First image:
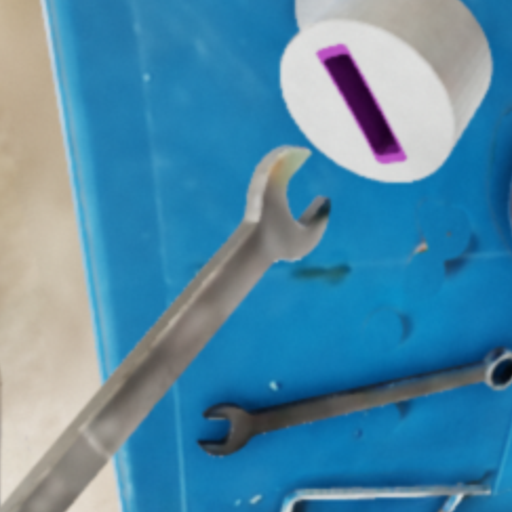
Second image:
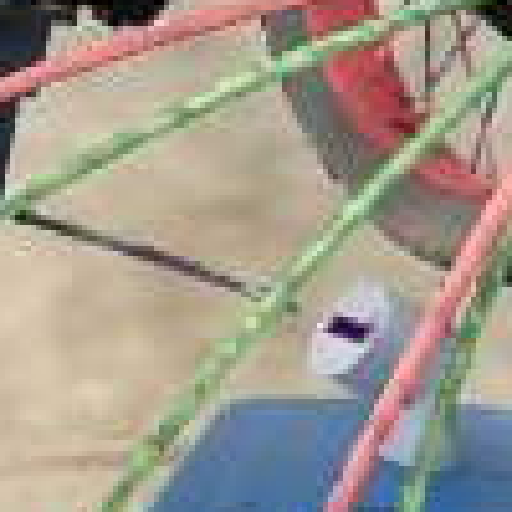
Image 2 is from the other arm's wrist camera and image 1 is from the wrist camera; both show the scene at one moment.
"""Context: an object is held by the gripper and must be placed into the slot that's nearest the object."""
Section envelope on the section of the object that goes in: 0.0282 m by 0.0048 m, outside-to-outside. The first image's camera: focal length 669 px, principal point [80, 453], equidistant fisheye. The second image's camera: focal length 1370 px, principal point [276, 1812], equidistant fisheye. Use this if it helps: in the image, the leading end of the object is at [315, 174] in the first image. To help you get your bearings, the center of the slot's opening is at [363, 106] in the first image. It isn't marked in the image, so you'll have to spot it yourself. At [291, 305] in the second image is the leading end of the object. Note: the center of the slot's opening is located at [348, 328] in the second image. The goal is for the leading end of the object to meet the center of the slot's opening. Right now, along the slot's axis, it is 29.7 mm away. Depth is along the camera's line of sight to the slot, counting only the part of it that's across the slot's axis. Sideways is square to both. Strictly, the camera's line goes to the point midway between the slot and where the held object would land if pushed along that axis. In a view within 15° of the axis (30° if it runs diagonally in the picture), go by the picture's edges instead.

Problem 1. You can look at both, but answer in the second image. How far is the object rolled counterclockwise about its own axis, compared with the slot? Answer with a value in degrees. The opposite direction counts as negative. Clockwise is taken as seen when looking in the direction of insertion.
-12
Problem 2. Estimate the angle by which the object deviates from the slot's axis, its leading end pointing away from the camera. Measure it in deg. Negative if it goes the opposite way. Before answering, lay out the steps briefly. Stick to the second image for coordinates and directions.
If it were straight, the object would be seen about 66° from end-on
It's seen about 65° from end-on
Its back end leans 66 - 65 = 1° toward the camera, so its leading end points away from the camera
Answer: 1
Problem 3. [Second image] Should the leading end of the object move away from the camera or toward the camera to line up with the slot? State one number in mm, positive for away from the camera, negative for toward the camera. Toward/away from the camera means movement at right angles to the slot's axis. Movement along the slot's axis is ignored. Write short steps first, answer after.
The second image: leading end at [291, 305], slot at [348, 328]
The first image: leading end at [315, 174], slot at [363, 106]
Let g be the gap along the axis, d the offset away from the second image's camera, and s the offset to the right in the second image
s ≈ -1.7 mm
In the second image it looks 25.2 mm out along the axis: 0.9 g + 0.44 d = 25.2
In the first image it looks 1.7 mm across the axis (right is positive): -0.83 d + 0.56 s = 1.7
Solving: g = 29.6 mm, d = -3.2 mm
Answer: 3.2
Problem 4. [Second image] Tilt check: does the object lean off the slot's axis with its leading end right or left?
right
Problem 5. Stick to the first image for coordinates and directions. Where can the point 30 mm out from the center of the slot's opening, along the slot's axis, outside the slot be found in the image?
[314, 164]
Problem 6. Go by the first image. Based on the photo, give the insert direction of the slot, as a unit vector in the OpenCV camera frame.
[0.62, -0.76, 0.18]
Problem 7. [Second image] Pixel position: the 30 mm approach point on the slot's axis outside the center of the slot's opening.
[289, 300]
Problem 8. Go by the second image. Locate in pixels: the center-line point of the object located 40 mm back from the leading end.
[206, 273]
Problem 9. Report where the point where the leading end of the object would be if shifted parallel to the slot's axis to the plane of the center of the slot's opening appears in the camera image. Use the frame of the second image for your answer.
[348, 333]
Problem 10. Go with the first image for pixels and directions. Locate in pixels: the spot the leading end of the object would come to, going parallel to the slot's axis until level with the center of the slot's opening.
[362, 116]
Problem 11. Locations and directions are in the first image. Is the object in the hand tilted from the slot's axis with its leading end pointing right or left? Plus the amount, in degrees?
right, 1 degree
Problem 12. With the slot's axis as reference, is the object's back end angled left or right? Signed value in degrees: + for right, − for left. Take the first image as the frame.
-1
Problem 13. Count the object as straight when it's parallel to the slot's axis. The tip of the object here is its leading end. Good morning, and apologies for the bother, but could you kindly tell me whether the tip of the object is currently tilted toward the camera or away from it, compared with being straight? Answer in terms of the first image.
Toward
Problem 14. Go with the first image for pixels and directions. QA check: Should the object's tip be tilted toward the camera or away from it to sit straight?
The tip should be tilted 3° away from the camera.
